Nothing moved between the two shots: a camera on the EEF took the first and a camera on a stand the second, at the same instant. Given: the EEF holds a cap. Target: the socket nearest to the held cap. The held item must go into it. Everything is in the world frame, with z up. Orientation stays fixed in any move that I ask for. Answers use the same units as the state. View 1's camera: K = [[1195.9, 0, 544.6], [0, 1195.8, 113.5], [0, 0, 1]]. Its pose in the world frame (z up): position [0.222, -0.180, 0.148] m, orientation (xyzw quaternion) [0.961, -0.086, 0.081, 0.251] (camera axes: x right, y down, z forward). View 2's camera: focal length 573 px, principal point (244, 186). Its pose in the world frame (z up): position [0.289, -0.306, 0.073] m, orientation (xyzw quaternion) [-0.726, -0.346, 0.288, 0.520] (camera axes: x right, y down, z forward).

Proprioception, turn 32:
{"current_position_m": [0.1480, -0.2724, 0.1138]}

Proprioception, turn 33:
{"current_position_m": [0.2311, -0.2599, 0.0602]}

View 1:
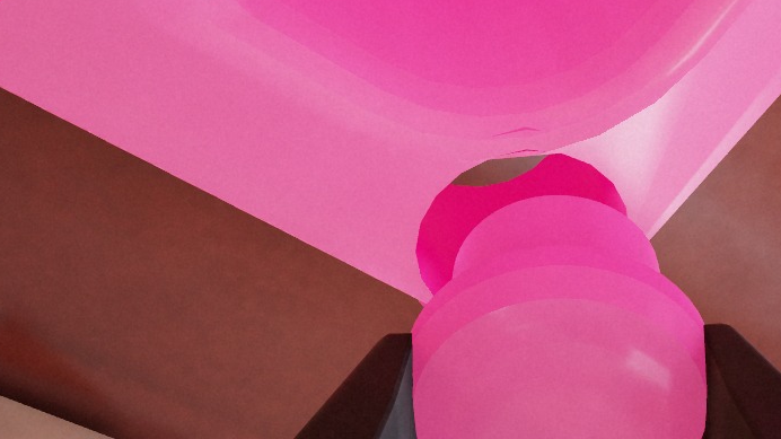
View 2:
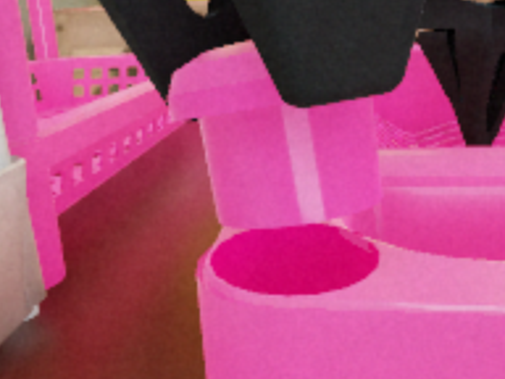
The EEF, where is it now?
[0.2311, -0.2599, 0.0602]

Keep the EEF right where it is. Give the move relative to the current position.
[0.0000, 0.0000, 0.0000]

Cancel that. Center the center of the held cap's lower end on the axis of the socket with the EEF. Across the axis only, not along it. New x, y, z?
[0.2291, -0.2595, 0.0602]

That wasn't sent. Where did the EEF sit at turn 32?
[0.1480, -0.2724, 0.1138]
